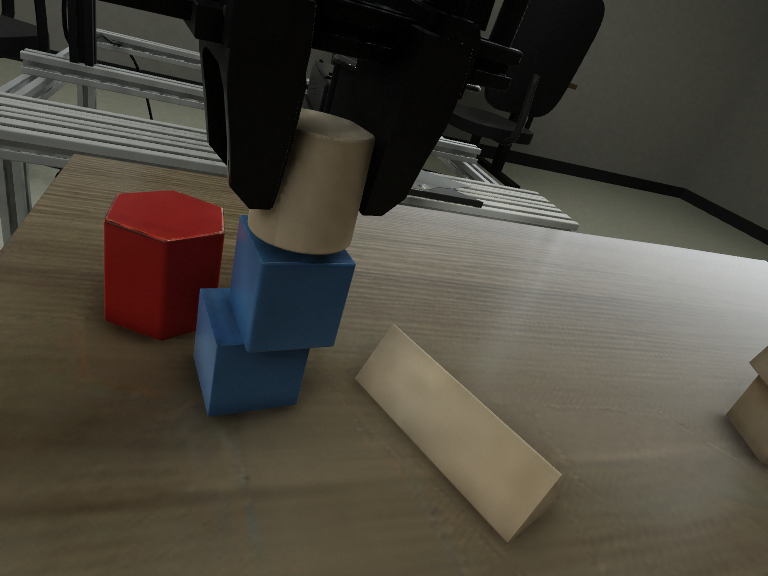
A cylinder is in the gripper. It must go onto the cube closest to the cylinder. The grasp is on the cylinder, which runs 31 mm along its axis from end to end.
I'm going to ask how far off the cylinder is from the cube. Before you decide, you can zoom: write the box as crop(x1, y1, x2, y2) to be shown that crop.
crop(160, 80, 390, 310)
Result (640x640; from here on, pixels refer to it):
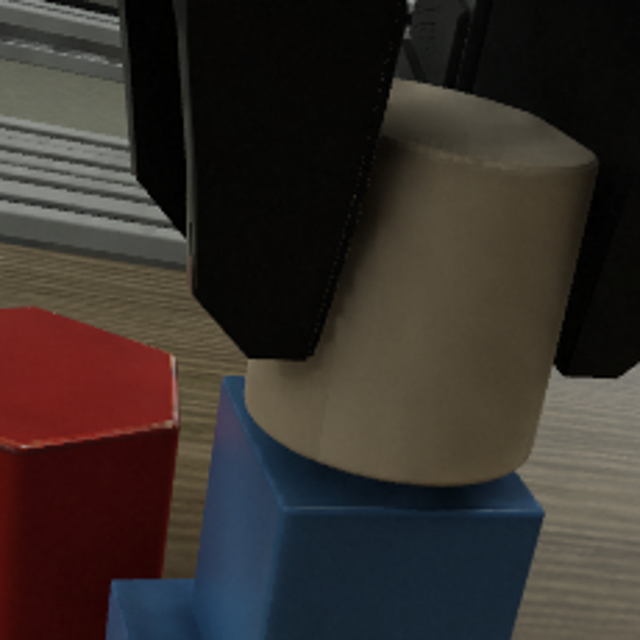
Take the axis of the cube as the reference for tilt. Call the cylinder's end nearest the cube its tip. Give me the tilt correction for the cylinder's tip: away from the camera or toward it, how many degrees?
Away from the camera, 1.6°
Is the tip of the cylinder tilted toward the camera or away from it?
toward
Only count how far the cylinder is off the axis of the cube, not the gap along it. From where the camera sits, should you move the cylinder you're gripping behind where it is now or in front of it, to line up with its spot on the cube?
Behind
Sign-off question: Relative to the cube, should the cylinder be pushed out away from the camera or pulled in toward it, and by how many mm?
Out away from the camera, 1.9 mm
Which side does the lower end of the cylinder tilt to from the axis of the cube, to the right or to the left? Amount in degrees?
Right, 1.0°
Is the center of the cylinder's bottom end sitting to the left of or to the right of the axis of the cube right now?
Right
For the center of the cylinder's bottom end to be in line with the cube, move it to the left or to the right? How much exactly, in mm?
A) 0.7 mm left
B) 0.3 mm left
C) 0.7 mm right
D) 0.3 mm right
A
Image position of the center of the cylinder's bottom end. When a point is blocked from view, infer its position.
[391, 422]
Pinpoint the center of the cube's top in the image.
[380, 440]
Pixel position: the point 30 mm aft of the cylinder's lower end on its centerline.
[444, 124]
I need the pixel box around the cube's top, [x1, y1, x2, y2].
[218, 371, 551, 512]
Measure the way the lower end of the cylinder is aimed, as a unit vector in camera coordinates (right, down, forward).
[-0.24, 0.86, 0.46]
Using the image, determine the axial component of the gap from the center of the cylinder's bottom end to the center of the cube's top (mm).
3.1 mm
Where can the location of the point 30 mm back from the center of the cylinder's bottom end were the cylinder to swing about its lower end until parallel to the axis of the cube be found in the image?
[450, 127]
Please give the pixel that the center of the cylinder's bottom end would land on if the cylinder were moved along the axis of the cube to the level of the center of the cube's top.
[385, 449]
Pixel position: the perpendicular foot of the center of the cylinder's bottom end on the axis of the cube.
[386, 413]
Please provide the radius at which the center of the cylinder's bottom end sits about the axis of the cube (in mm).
2.0 mm
